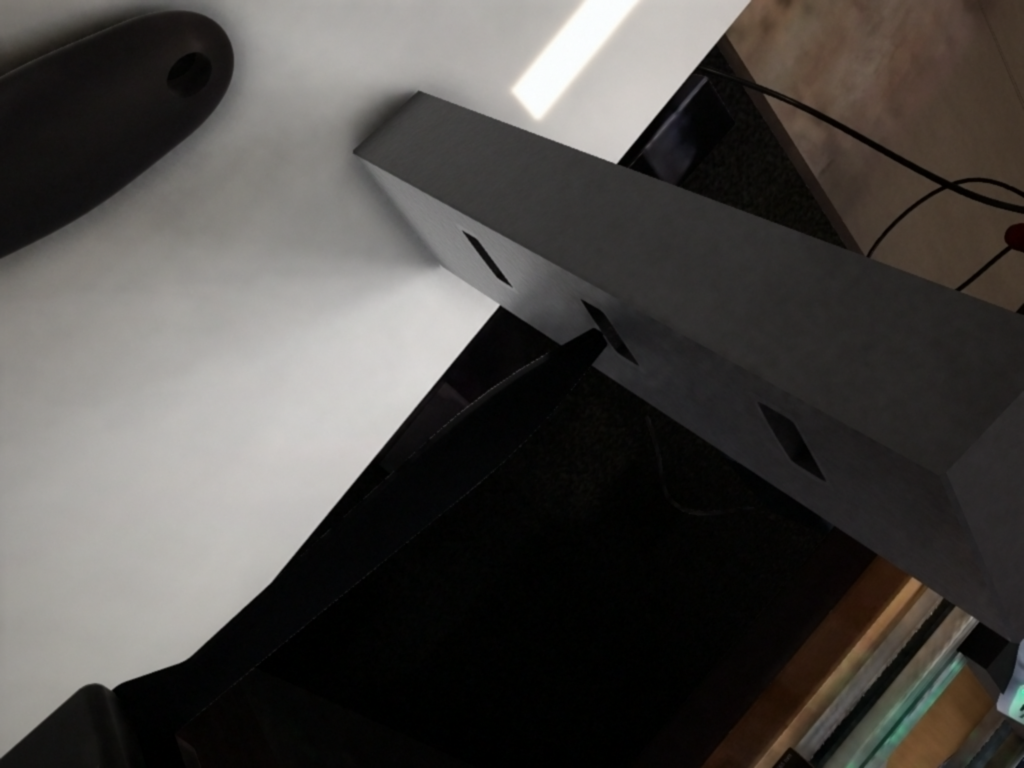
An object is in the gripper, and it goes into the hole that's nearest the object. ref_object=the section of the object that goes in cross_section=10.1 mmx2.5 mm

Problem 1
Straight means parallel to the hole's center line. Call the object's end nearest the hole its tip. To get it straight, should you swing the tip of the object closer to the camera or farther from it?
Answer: closer
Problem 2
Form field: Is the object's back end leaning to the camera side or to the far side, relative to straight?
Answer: The back end leans 3° to the camera side.
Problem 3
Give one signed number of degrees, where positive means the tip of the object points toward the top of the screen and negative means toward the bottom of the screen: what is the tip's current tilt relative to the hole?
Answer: -3
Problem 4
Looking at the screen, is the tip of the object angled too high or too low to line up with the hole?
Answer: Too low
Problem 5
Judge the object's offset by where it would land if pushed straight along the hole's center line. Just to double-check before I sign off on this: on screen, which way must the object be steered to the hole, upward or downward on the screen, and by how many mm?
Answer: Downward, 1 mm
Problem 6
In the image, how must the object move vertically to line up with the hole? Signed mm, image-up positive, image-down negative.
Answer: -1 mm
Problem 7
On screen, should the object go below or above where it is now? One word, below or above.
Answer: below
